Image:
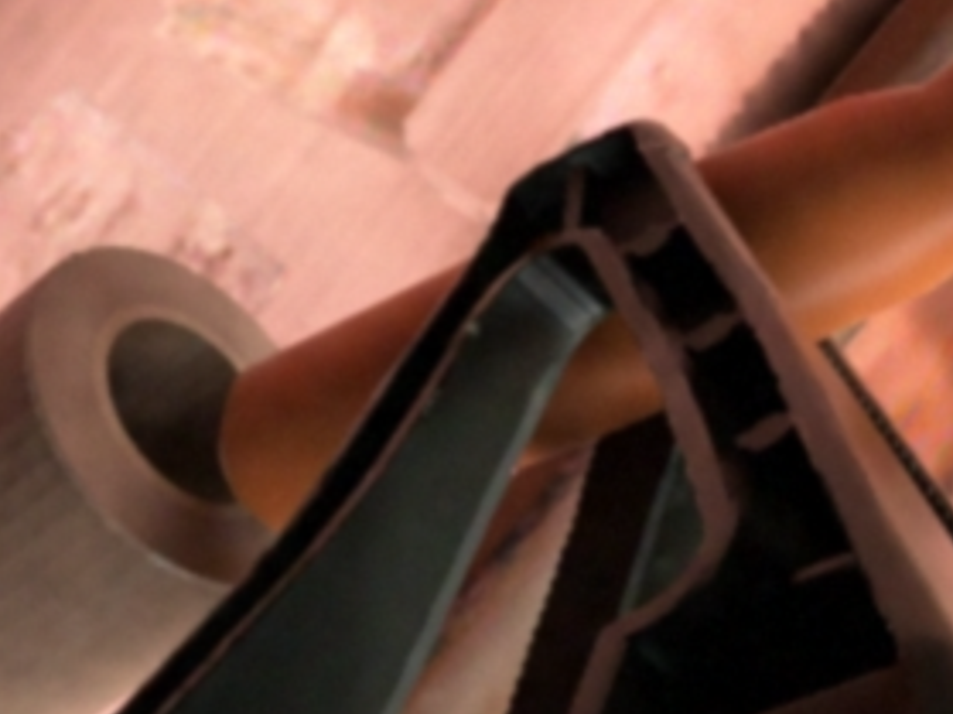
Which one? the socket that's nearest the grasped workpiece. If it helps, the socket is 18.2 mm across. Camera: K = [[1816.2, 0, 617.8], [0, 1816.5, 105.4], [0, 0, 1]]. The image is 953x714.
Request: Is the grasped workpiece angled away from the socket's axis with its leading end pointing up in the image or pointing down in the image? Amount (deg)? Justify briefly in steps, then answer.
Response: Leading end at [256, 466]
50 mm back along its center line: [758, 245]
If it were straight, that would be at [710, 135]
The difference has a component of 115.1 px down in the image
At about 13.39 px/mm, that's 115.1 / 13.39 = 8.6 mm
Its back end leans asin(8.6 / 50) = 10° that way, so its leading end points up in the image
Final answer: 10° up
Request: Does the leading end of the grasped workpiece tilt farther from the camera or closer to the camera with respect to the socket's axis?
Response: farther
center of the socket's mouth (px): [191, 409]
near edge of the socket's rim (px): [135, 448]
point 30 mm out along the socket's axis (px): [443, 218]
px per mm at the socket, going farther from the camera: 7.1
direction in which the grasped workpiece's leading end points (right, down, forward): [-0.82, 0.40, 0.40]
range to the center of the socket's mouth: 16.2 cm
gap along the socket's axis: 2.5 mm
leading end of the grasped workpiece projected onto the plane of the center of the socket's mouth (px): [236, 480]
